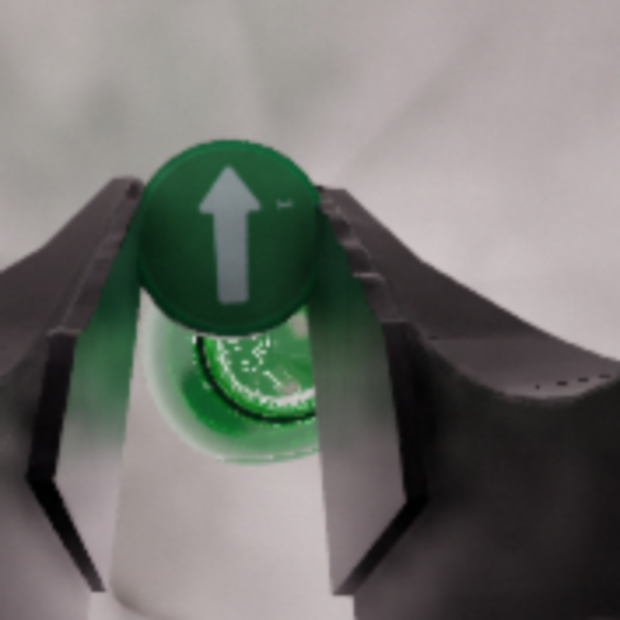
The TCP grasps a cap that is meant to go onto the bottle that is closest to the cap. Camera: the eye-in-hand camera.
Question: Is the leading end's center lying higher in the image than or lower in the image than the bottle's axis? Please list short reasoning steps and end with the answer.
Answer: Leading end at (228, 245), bottle at (286, 337)
Gap along the axis ≈ 10.4 mm
Pushed straight on, it lands at (227, 253)
Its miss has a component of 85.4 px up in the image
Scale that way ≈ 5.91 px/mm
Offset = 85.4 / 5.91 = 14.5 mm
=> higher

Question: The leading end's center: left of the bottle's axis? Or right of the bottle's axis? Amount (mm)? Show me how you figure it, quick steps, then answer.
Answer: Leading end at (228, 245), bottle at (286, 337)
Gap along the axis ≈ 10.4 mm
Pushed straight on, it lands at (227, 253)
Its miss has a component of 57.7 px left
Scale that way ≈ 5.96 px/mm
Offset = 57.7 / 5.96 = 9.7 mm
=> left, 9.7 mm

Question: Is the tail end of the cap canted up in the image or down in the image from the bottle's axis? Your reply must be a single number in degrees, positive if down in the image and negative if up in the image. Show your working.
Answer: Leading end at (228, 245)
10 mm back along its center line: (230, 238)
If it were straight, that would be at (229, 237)
The difference has a component of 0.8 px down in the image
At about 6.72 px/mm, that's 0.8 / 6.72 = 0.1 mm
Its tail end leans asin(0.1 / 10) = 1° that way, so its leading end points up in the image
=> 1

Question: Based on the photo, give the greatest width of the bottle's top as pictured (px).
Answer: 148 px

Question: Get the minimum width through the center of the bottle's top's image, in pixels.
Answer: 144 px

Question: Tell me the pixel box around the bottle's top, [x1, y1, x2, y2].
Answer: [212, 265, 359, 410]

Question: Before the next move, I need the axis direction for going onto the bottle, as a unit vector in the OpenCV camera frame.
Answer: [0.02, 0.27, 0.96]

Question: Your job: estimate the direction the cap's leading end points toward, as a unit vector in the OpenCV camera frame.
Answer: [0.01, 0.26, 0.97]
